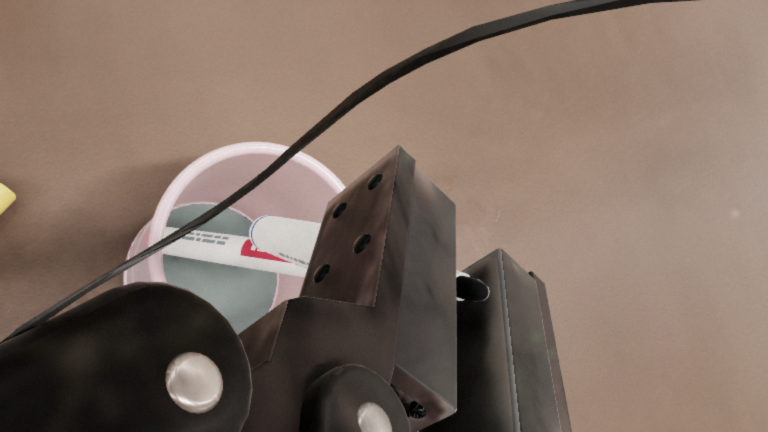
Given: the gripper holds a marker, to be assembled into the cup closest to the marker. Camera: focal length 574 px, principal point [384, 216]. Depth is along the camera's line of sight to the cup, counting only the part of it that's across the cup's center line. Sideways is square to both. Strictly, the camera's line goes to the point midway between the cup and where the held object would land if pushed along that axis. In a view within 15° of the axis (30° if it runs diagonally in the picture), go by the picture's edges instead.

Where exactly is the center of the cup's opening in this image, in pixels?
[271, 251]
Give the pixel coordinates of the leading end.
[263, 232]
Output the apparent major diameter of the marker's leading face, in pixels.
30 px
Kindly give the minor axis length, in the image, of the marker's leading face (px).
29 px
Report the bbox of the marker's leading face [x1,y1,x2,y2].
[248, 217, 277, 246]
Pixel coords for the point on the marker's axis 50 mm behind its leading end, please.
[305, 243]
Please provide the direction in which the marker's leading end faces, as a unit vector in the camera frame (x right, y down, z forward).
[-0.45, -0.05, 0.89]
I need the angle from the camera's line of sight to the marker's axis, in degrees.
16°
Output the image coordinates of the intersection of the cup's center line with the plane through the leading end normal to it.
[273, 251]
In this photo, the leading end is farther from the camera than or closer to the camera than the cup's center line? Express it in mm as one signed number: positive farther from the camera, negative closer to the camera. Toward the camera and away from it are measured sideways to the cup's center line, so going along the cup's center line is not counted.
-0.6
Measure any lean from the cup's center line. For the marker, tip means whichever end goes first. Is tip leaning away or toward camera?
away
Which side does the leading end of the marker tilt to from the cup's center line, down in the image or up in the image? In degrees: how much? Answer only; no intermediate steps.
up, 11°
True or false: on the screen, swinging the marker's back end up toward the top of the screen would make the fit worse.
False
